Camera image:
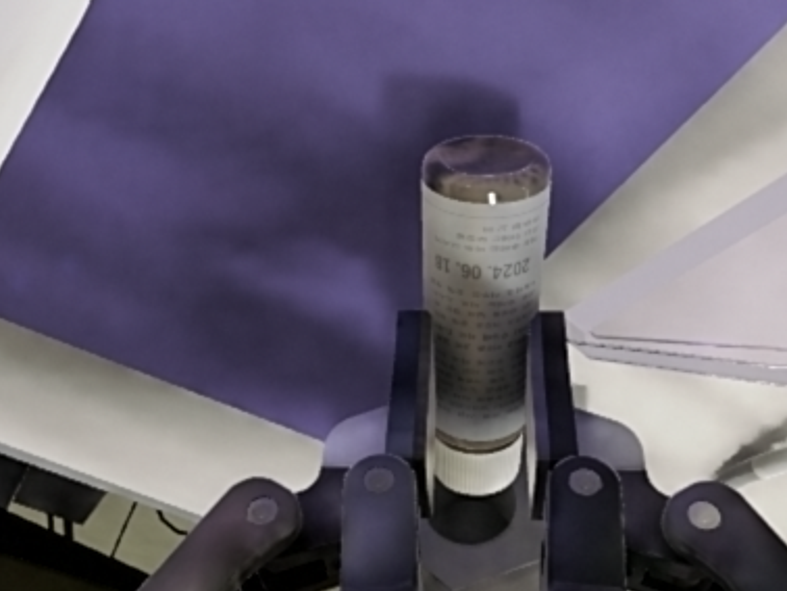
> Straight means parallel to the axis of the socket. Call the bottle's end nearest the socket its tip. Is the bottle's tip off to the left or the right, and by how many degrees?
The left, 2°

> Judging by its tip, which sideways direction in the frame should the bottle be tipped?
Right

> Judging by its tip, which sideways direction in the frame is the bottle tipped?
Left

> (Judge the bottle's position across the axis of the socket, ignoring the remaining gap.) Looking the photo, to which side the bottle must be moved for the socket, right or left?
Left

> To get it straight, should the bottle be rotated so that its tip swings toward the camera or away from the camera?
Away from the camera
